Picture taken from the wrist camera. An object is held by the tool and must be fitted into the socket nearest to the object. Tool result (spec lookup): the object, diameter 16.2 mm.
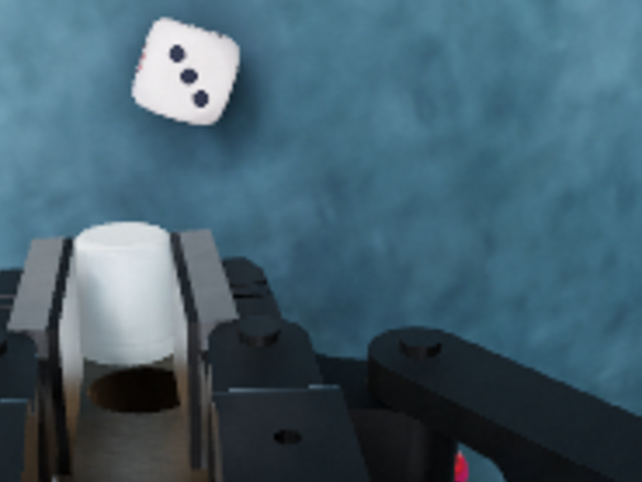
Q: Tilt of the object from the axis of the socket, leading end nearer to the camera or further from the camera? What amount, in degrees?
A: Further, 1°

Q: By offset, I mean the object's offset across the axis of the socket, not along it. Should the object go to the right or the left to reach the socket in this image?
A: The right

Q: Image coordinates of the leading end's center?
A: (127, 345)

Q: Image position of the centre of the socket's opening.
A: (141, 389)

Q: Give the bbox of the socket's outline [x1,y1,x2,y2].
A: [87, 368, 196, 413]

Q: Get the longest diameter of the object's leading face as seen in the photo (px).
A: 101 px

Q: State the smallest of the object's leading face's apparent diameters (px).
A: 39 px

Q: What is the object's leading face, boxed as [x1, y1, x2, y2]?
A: [77, 326, 177, 366]

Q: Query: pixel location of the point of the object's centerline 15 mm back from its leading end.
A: (123, 257)

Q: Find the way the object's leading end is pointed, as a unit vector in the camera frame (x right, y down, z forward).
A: [0.04, 0.98, 0.21]

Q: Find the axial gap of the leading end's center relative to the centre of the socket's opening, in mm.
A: 9.0 mm

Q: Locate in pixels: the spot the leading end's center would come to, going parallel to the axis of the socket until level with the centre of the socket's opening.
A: (130, 396)

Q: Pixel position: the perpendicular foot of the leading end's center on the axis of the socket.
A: (139, 339)

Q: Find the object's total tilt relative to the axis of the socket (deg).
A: 1°
